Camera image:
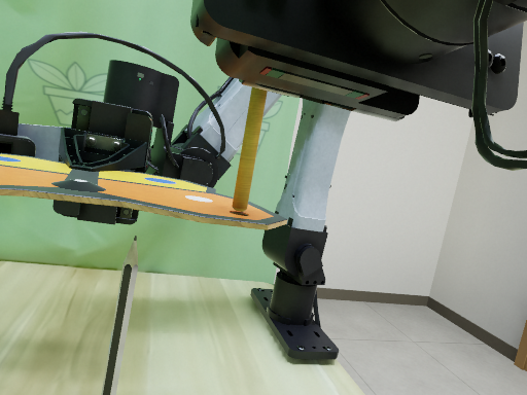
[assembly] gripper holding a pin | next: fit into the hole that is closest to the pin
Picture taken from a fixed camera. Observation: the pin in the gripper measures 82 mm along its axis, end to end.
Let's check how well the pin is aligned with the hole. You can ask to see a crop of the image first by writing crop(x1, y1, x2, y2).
crop(180, 120, 290, 230)
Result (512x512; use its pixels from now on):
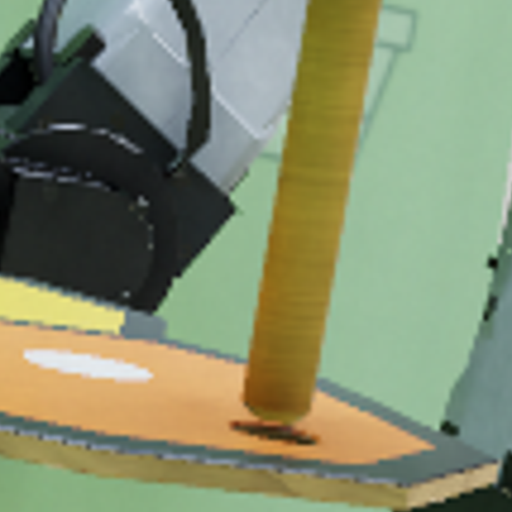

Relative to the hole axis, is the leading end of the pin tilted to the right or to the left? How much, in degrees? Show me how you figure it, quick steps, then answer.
Leading end at [273, 419]
30 mm back along its center line: [319, 151]
If it were straight, that would be at [322, 152]
The difference has a component of 3.6 px to the left
At about 9.18 px/mm, that's 3.6 / 9.18 = 0.4 mm
Its upper end leans asin(0.4 / 30) = 1° that way, so its leading end points to the right
Final answer: Right, 1°

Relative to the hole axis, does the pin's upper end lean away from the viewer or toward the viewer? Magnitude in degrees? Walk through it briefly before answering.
If it were straight, the pin would be seen about 81° from end-on
It's seen about 81° from end-on
Its upper end leans 81 - 81 = 0°
Final answer: 0°
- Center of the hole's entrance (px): [275, 433]
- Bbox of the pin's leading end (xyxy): [238, 410, 309, 427]
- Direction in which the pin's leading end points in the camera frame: [-0.17, 0.98, 0.12]
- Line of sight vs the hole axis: 80°
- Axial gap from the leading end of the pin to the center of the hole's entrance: 1.3 mm
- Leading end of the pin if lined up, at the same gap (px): [277, 422]
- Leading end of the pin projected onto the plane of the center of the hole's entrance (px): [271, 430]
